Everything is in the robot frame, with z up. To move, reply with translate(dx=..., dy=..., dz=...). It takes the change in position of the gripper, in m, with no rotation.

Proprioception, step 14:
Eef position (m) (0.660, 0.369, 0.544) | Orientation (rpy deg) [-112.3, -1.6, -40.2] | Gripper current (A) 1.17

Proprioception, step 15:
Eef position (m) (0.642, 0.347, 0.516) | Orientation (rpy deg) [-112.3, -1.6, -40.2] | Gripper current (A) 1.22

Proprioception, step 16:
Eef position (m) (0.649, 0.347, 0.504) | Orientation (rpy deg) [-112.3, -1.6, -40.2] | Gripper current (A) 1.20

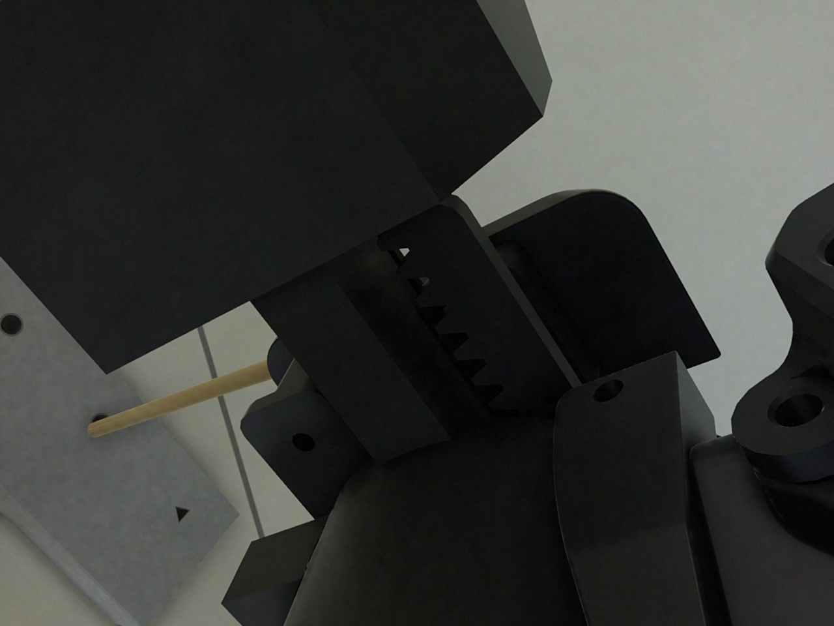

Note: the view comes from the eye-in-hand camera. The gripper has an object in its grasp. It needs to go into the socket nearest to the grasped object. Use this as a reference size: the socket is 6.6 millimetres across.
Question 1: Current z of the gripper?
0.504

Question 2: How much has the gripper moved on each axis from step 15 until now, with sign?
(0.007, 0.000, -0.012)

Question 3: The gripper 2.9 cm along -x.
translate(dx=-0.029, dy=0.000, dz=0.000)
